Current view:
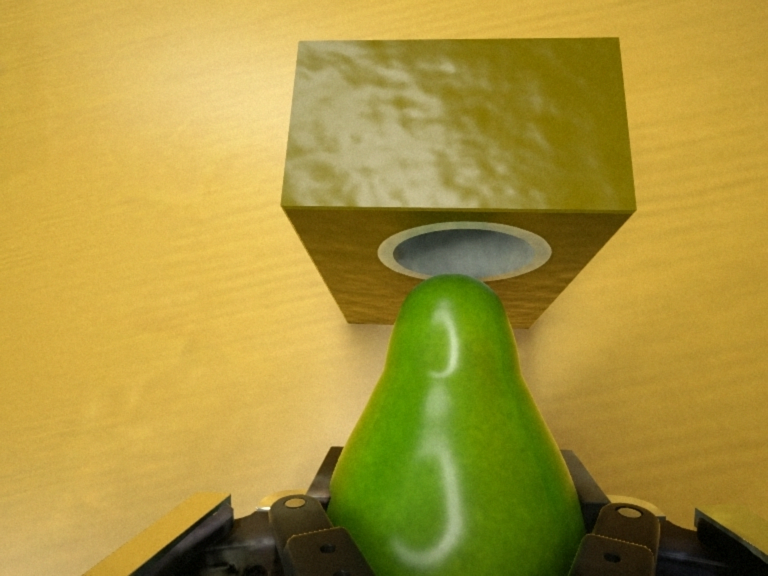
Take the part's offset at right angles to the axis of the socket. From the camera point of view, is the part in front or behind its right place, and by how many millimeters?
Behind, 5 mm

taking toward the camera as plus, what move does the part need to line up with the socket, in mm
+5 mm

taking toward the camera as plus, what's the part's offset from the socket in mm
-5 mm

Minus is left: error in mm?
-3 mm

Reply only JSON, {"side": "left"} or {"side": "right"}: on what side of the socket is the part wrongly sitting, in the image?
{"side": "left"}

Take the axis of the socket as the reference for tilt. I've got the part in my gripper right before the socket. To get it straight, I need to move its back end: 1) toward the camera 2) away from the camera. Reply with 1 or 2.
1

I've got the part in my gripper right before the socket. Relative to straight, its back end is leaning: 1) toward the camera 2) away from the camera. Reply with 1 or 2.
2
